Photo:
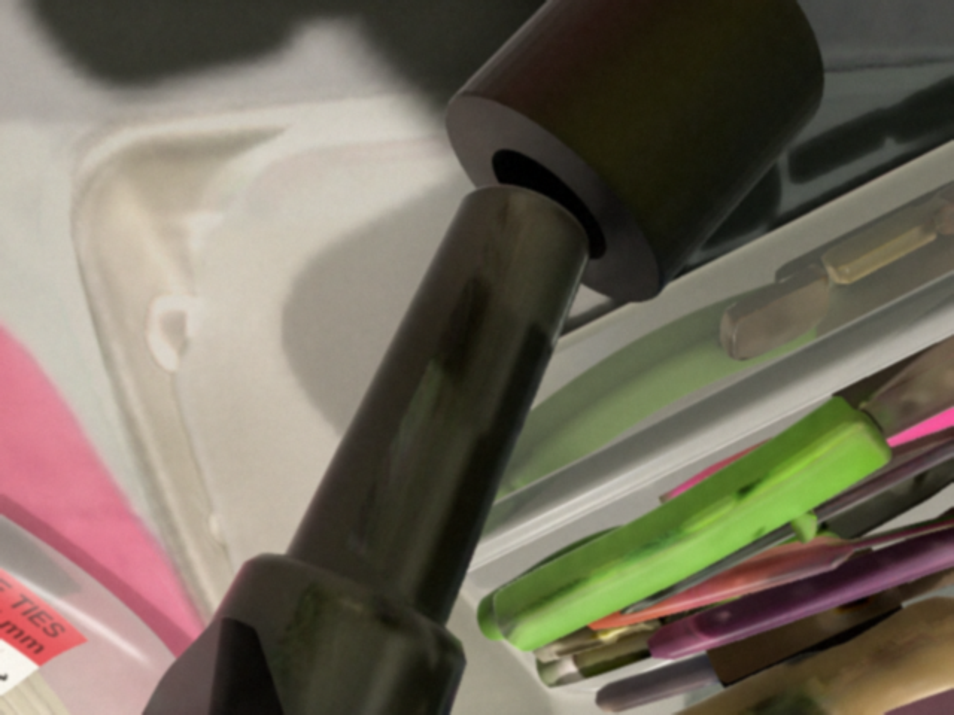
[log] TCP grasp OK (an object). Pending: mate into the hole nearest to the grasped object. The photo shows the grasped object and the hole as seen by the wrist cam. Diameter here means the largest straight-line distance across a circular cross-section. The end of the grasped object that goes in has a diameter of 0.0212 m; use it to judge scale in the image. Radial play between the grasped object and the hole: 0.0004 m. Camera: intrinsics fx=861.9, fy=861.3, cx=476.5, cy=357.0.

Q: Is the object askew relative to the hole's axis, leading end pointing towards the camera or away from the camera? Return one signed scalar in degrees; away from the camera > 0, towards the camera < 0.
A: 14.0

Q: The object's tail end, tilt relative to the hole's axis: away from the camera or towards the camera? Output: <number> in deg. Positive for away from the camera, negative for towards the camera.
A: -14.0

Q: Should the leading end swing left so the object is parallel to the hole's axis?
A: No

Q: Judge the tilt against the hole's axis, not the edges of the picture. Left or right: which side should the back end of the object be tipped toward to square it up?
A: Left

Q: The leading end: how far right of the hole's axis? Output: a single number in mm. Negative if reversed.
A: -0.2

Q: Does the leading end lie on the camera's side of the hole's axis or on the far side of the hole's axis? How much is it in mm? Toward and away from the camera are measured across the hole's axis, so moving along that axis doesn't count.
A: Far side, 0.3 mm

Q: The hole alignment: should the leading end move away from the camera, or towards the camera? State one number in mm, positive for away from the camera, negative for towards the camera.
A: -0.3
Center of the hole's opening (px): [547, 206]
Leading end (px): [526, 227]
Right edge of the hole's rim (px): [601, 257]
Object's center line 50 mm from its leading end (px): [386, 543]
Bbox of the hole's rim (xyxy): [492, 149, 606, 259]
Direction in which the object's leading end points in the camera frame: [0.37, -0.85, 0.37]
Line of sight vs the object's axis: 59.3 degrees
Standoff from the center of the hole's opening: 4.5 mm
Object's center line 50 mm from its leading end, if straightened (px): [287, 483]
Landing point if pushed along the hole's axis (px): [546, 205]
